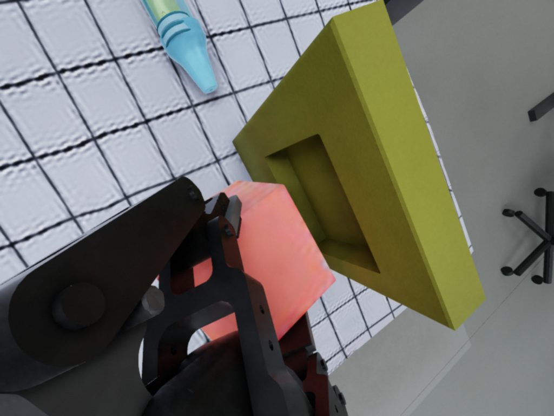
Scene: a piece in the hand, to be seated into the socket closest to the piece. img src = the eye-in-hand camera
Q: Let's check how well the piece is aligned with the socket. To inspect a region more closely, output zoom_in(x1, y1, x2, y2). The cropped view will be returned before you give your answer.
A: zoom_in(180, 90, 420, 330)
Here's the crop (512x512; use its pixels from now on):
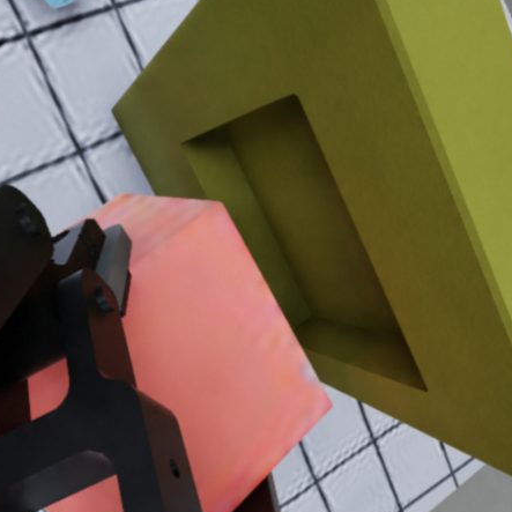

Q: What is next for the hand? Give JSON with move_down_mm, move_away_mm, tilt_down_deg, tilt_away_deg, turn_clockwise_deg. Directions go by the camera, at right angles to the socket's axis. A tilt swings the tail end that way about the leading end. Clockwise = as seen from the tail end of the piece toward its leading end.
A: {"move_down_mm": -0.2, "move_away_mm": -29.2, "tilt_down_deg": -7, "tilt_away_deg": 3, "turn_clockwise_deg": -8}

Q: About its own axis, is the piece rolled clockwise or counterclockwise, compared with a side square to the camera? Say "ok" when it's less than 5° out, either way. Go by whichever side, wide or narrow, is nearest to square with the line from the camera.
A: clockwise
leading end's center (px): (218, 290)
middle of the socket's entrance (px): (283, 249)
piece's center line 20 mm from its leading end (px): (170, 330)
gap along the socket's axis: 13.3 mm
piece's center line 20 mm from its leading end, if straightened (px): (165, 324)
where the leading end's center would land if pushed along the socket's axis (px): (252, 269)
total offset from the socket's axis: 29.2 mm
